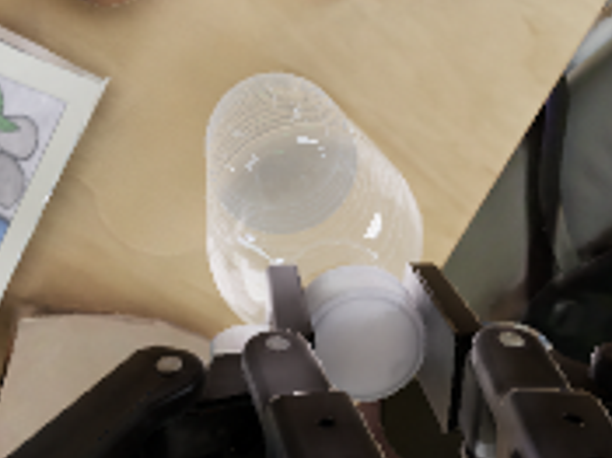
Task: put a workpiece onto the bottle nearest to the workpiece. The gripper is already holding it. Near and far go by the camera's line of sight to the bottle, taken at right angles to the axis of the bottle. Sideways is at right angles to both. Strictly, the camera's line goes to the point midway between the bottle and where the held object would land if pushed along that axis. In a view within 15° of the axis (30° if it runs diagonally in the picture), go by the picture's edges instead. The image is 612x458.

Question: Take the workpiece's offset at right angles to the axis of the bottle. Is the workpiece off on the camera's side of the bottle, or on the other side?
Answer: the other side
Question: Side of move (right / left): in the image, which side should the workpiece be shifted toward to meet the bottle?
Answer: Left
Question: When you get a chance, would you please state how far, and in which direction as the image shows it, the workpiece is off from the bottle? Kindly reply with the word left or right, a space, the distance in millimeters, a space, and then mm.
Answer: right 1.6 mm
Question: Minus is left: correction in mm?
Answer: -1.6 mm
